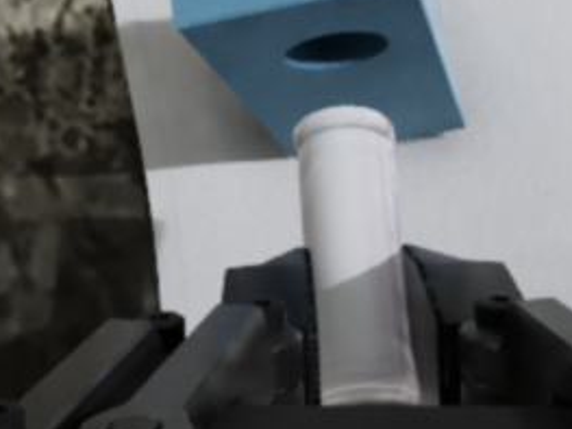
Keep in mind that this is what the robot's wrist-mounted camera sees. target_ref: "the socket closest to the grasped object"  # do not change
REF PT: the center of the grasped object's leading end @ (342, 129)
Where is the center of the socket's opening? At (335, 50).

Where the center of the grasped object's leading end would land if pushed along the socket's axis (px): (331, 62)

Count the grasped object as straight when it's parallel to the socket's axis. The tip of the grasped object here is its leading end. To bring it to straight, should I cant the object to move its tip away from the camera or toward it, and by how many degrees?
Tip toward the camera, 13.2°

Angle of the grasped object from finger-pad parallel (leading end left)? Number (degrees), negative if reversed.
1.2
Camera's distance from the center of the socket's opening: 24.3 cm
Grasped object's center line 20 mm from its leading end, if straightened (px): (361, 238)

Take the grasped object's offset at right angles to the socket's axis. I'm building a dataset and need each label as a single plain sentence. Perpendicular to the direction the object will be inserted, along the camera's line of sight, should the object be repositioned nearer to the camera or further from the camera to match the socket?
It should be repositioned nearer to the camera.

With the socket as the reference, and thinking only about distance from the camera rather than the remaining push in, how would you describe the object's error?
Further from the camera than the target
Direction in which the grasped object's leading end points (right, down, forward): [-0.01, -0.79, 0.61]
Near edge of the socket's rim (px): (333, 33)
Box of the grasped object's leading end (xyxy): [292, 104, 392, 152]
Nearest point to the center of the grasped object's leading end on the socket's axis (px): (347, 119)
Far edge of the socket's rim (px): (338, 66)
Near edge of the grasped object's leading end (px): (339, 104)
